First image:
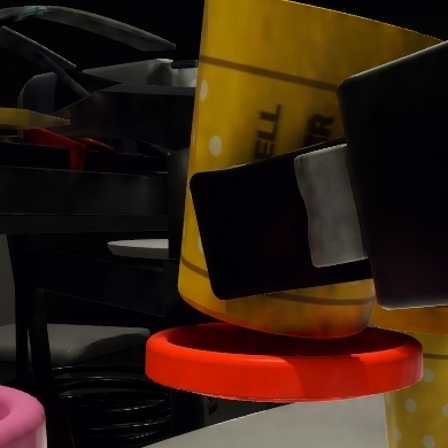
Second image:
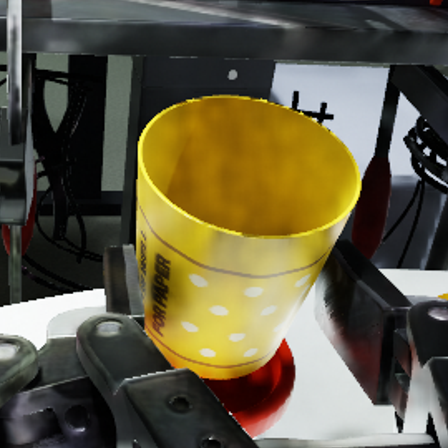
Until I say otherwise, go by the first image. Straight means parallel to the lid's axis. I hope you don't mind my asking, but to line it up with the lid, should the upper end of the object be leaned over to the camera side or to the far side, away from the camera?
Far side
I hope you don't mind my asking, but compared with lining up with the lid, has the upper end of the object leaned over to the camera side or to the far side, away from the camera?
Camera side
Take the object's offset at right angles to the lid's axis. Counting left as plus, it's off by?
2.7 mm
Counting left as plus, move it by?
-2.7 mm
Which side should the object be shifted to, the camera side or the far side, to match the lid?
The camera side, 6.4 mm.
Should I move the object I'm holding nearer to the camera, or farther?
I should move it nearer.
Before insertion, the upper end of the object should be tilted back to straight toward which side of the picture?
Left
